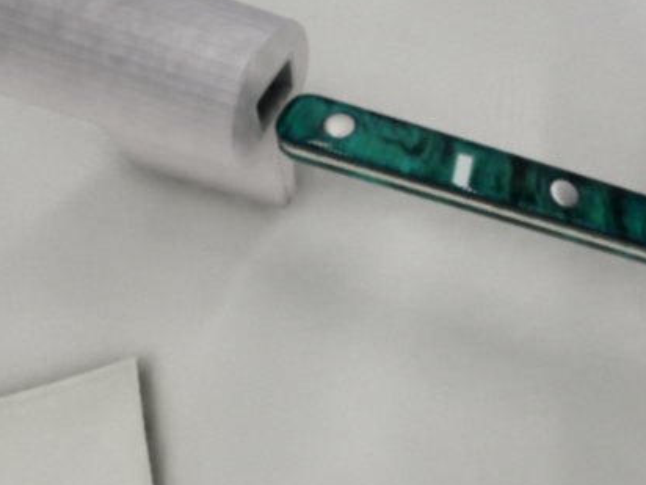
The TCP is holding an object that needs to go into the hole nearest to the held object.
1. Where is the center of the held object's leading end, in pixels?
(282, 120)
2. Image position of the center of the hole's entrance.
(276, 95)
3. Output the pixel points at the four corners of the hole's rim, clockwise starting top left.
(289, 57), (292, 88), (262, 134), (255, 103)
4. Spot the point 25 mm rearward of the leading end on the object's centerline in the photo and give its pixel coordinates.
(401, 156)
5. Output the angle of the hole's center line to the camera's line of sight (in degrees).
70
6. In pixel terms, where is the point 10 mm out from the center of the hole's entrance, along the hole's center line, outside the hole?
(325, 111)
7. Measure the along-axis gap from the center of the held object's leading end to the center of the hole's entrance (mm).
2.3
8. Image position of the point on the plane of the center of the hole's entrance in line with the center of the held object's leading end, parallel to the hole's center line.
(271, 117)
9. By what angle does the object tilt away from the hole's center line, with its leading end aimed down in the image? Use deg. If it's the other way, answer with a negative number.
1
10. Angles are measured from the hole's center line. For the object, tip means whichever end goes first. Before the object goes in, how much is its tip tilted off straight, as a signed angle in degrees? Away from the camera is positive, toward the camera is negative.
+2°
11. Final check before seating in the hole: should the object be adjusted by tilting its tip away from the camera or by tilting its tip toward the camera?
It should be adjusted by tilting its tip 2° toward the camera.
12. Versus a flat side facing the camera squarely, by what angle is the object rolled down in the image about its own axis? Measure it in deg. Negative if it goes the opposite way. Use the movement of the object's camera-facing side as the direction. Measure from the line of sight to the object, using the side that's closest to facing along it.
-31
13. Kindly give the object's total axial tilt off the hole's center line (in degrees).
2
